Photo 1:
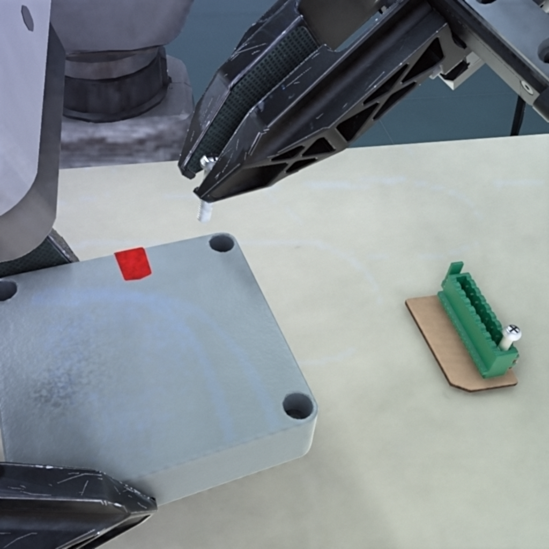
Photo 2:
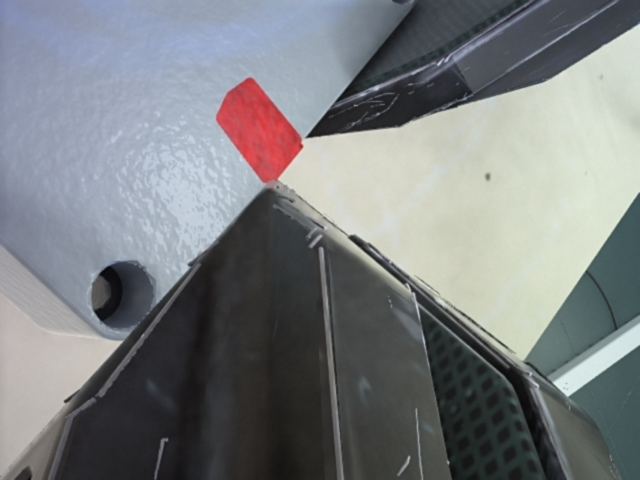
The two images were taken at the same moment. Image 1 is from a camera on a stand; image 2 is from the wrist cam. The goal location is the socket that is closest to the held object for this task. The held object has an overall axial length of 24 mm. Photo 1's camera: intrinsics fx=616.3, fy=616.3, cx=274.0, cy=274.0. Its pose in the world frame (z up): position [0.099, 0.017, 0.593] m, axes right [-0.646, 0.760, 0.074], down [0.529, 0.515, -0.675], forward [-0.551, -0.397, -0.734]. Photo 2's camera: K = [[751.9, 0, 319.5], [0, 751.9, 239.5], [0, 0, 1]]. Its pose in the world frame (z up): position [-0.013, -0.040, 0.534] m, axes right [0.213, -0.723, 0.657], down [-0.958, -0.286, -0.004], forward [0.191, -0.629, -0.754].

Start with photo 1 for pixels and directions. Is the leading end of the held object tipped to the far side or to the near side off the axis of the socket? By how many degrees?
1° to the near side

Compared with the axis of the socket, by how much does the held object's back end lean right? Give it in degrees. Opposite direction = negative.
7

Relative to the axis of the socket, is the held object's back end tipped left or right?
Right

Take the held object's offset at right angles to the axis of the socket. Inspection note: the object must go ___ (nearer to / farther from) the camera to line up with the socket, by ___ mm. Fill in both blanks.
Farther from, 1.9 mm

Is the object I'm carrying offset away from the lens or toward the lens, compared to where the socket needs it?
It's offset toward the lens.

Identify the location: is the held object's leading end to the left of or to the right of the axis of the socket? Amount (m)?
0.0059 m left

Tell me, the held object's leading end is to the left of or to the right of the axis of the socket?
Left
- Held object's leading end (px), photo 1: [203, 219]
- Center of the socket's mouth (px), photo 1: [221, 243]
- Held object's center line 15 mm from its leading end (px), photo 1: [209, 181]
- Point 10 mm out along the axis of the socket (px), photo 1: [222, 220]
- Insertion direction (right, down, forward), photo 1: [-0.07, 0.67, 0.73]
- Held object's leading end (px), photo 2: [210, 259]
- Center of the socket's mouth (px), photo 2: [124, 295]
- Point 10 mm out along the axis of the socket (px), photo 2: [166, 300]
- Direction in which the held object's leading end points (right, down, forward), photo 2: [-0.57, -0.07, 0.82]
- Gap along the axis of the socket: 0.0121 m
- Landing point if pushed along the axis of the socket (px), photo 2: [156, 258]
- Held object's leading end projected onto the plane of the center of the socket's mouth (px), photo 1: [203, 247]
